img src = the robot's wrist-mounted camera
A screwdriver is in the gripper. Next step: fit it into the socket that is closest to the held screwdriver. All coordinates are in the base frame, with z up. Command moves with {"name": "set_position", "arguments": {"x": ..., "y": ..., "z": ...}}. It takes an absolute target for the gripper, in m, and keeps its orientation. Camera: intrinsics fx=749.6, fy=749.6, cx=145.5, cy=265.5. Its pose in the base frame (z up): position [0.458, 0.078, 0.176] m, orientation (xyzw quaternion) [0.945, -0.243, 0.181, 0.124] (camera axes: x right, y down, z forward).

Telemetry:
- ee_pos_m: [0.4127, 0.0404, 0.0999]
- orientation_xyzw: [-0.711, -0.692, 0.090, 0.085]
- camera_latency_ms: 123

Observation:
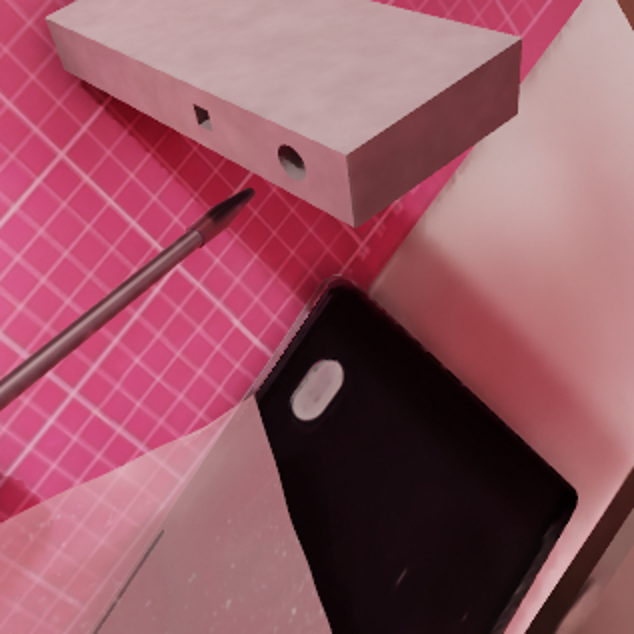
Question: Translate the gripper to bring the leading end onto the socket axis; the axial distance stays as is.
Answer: {"name": "set_position", "arguments": {"x": 0.4127, "y": 0.0408, "z": 0.1000}}
